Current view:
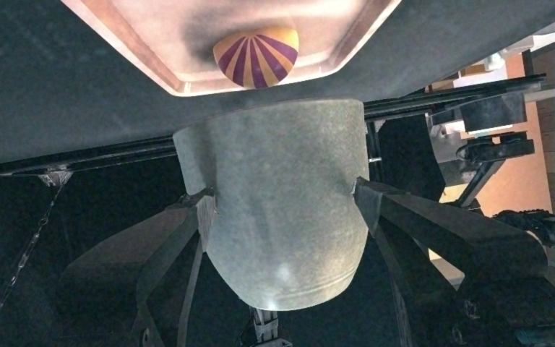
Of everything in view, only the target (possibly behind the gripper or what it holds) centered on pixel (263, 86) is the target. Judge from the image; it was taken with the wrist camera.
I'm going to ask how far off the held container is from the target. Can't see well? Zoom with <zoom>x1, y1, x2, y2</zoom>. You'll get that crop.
<zoom>100, 20, 410, 330</zoom>
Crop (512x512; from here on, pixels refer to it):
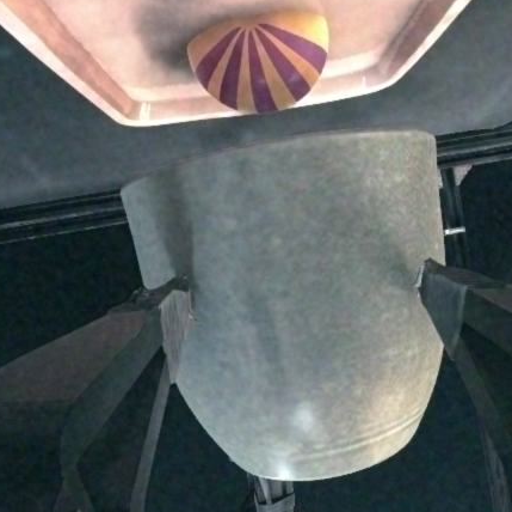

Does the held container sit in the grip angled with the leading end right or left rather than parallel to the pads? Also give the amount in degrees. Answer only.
left, 7°

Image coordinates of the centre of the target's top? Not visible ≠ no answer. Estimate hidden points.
(270, 109)

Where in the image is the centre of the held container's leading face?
(280, 168)

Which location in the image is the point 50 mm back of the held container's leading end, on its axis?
(300, 288)

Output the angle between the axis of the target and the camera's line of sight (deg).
75°

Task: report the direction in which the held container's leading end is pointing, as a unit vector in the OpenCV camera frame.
[-0.16, -0.99, -0.02]

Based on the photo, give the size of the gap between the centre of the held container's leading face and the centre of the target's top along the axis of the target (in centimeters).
2.4 cm

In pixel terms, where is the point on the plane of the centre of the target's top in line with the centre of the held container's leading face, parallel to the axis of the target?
(270, 110)

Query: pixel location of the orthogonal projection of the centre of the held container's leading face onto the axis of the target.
(279, 167)
